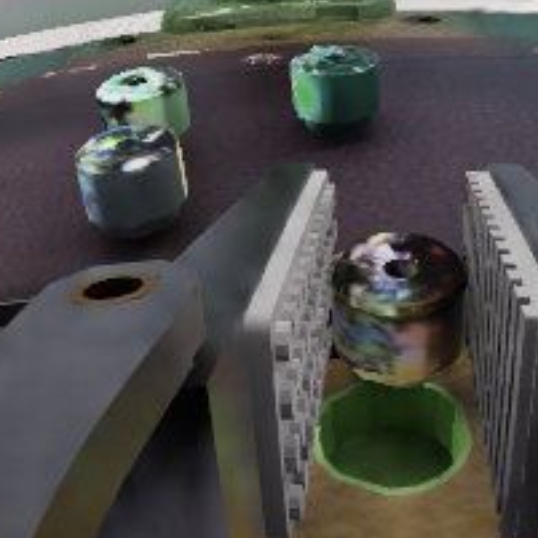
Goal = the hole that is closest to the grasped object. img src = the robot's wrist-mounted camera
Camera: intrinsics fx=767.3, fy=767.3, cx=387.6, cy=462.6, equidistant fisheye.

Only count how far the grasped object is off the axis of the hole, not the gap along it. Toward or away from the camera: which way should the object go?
Toward the camera
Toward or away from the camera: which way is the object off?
Away from the camera
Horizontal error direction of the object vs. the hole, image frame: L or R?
R
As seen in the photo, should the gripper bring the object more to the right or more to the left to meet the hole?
It should bring it more to the left.
